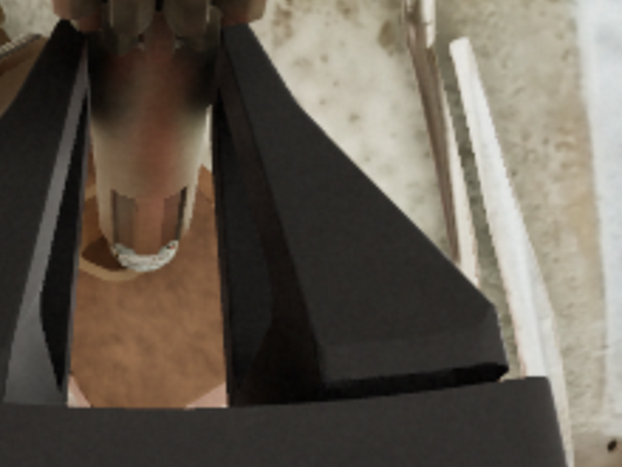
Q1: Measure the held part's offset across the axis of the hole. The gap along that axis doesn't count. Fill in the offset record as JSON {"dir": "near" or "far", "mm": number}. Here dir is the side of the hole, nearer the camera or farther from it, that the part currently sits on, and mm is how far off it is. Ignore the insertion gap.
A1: {"dir": "near", "mm": 4.0}
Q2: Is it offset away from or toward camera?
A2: Toward
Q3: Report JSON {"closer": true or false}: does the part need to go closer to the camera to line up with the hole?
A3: {"closer": false}
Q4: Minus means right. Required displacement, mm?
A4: 6.7 mm
